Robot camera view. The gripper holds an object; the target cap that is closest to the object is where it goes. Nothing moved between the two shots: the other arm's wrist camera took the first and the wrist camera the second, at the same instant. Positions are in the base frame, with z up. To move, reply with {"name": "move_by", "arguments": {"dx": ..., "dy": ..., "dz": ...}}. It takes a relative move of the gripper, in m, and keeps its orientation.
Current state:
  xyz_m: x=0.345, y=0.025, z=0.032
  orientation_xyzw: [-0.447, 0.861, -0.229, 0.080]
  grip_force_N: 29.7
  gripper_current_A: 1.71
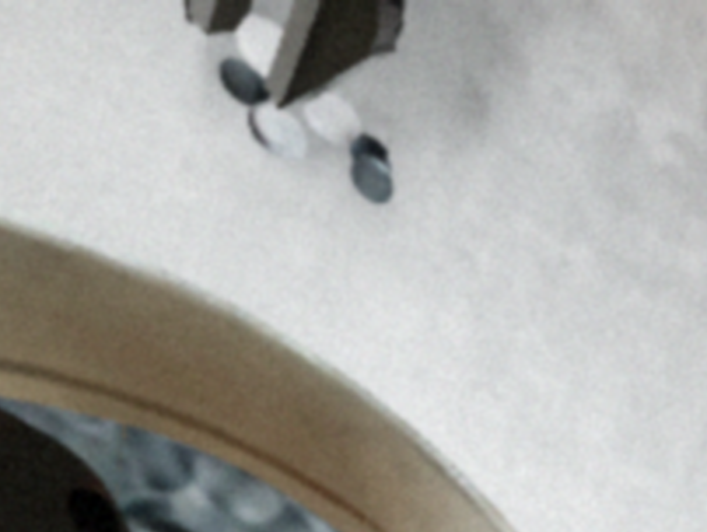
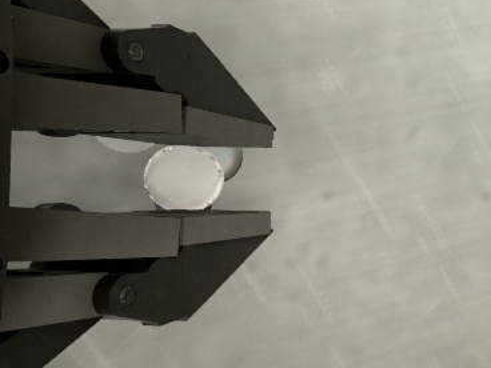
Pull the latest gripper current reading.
1.71 A
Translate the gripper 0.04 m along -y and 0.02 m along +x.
{"name": "move_by", "arguments": {"dx": 0.020, "dy": -0.040, "dz": 0.000}}
